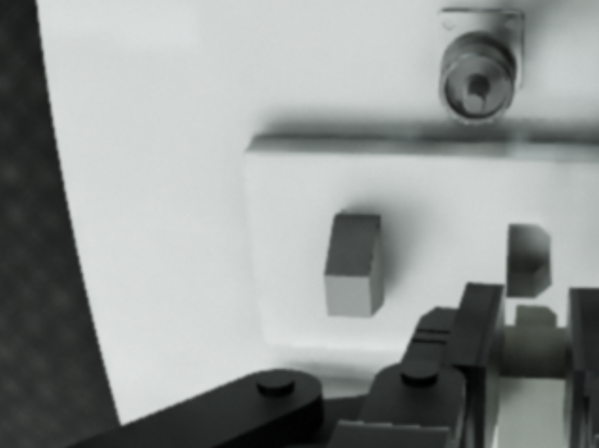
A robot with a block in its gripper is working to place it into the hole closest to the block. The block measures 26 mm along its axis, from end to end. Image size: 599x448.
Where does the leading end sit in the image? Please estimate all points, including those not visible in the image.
[536, 338]

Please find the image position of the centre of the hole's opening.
[530, 262]

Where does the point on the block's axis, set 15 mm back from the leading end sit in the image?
[533, 385]

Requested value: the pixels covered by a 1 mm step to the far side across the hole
4.0

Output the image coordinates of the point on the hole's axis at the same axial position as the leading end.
[531, 306]

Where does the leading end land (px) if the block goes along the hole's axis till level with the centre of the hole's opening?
[534, 292]

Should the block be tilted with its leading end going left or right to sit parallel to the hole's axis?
left

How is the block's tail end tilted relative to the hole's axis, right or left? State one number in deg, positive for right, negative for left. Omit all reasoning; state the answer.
-3

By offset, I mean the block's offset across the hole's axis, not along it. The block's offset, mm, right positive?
1 mm

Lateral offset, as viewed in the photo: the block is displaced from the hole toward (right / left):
Right

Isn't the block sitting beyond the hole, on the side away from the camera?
Yes

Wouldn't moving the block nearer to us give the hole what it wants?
Yes
